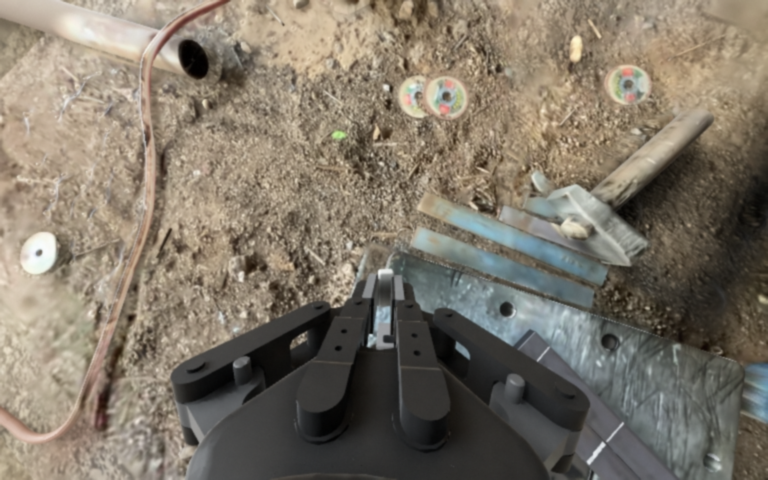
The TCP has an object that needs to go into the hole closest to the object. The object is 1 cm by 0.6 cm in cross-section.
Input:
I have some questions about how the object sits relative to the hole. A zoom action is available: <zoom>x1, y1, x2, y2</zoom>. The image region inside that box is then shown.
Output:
<zoom>330, 260, 440, 370</zoom>
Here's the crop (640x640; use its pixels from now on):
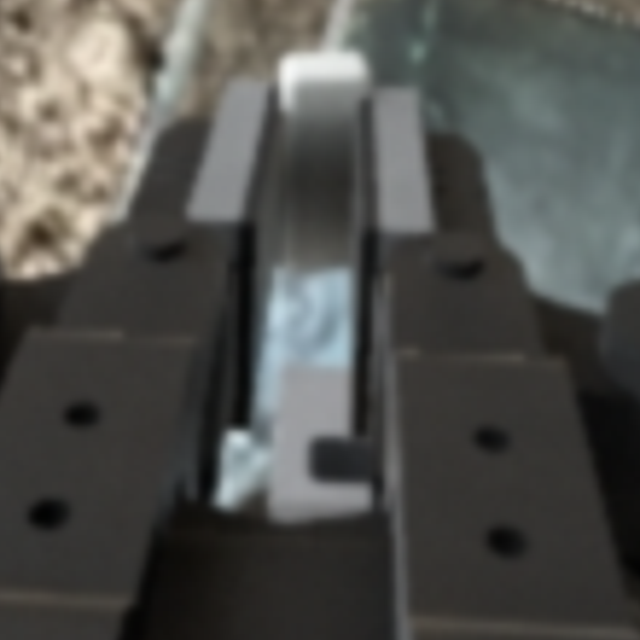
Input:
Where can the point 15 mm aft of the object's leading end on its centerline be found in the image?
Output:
[321, 157]
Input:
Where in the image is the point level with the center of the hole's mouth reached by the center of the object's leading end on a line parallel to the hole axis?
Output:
[309, 421]
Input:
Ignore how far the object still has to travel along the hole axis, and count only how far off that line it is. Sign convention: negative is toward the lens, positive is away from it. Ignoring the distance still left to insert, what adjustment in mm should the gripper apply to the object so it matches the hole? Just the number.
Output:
-6
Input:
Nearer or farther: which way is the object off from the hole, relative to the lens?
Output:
Farther
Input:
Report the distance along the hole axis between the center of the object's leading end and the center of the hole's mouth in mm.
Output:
26 mm
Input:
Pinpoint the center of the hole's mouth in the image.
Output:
[354, 461]
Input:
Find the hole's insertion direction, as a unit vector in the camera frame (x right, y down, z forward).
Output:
[-0.04, 0.92, 0.39]
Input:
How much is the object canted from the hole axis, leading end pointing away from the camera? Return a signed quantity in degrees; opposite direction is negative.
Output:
0
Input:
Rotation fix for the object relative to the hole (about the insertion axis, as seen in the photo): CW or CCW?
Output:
CW
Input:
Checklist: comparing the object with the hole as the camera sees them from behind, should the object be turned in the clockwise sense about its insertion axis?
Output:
Yes
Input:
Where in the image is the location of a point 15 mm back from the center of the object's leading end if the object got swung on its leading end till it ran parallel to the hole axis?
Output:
[322, 157]
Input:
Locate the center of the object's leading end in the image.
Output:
[317, 260]
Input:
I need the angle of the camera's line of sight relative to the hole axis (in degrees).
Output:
44
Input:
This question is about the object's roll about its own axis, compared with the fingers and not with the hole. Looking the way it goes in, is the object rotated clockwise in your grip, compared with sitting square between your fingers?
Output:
No
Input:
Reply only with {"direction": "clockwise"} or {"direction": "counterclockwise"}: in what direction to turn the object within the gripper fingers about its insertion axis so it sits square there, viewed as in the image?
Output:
{"direction": "clockwise"}
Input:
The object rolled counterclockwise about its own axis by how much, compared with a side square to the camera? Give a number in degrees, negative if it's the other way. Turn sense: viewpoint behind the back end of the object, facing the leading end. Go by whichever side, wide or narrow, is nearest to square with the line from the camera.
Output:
+12
